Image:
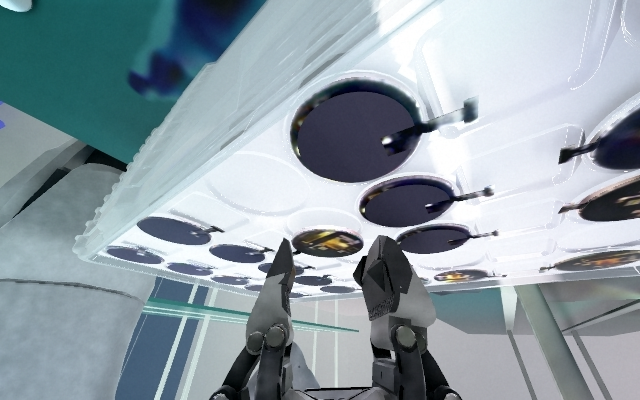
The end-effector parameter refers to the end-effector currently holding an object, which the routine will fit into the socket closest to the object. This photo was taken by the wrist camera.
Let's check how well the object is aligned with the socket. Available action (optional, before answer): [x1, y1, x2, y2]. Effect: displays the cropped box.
[260, 130, 400, 270]
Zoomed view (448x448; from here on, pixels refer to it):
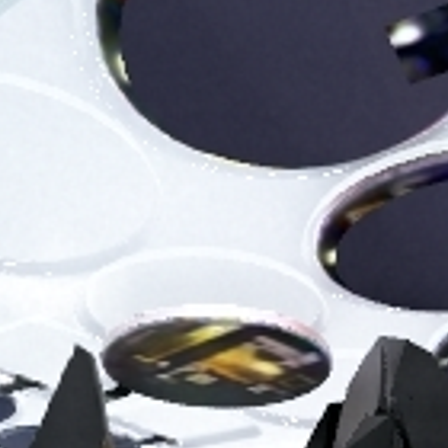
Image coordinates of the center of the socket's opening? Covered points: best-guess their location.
[201, 321]
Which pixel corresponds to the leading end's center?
[215, 355]
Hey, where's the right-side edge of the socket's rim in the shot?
[326, 326]
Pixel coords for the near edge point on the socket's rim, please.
[202, 257]
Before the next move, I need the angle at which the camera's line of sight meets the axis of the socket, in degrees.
64°
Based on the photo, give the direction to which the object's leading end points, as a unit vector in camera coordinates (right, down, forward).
[0.04, -0.83, 0.56]
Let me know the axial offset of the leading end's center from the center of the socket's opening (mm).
4.7 mm
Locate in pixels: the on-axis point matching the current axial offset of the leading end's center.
[200, 343]
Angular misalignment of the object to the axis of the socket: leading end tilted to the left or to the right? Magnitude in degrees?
0°
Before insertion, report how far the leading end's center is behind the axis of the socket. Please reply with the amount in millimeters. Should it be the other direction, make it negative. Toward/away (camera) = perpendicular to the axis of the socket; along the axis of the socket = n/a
5.6
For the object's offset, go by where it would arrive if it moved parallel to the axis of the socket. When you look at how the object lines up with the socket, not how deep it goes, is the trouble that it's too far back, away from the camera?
Yes
